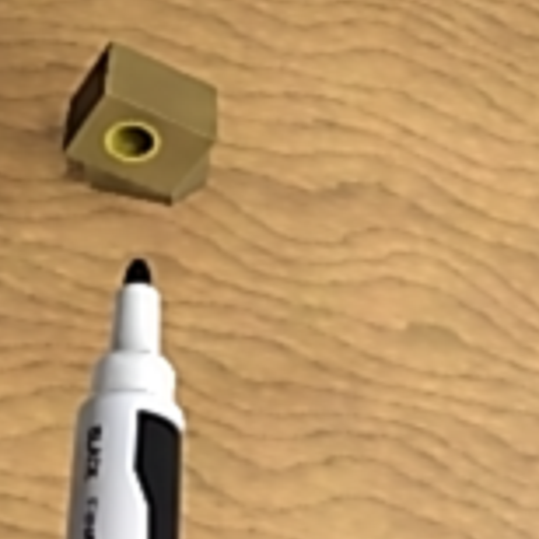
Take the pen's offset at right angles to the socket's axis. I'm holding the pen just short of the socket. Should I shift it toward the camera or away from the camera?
I should shift it toward the camera.
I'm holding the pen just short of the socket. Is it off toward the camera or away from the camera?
It's off away from the camera.
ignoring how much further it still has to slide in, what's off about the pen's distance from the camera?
it's too far
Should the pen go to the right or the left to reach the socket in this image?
The left
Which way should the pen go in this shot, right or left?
It should go left.
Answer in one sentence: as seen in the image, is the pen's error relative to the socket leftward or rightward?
Its error is rightward.
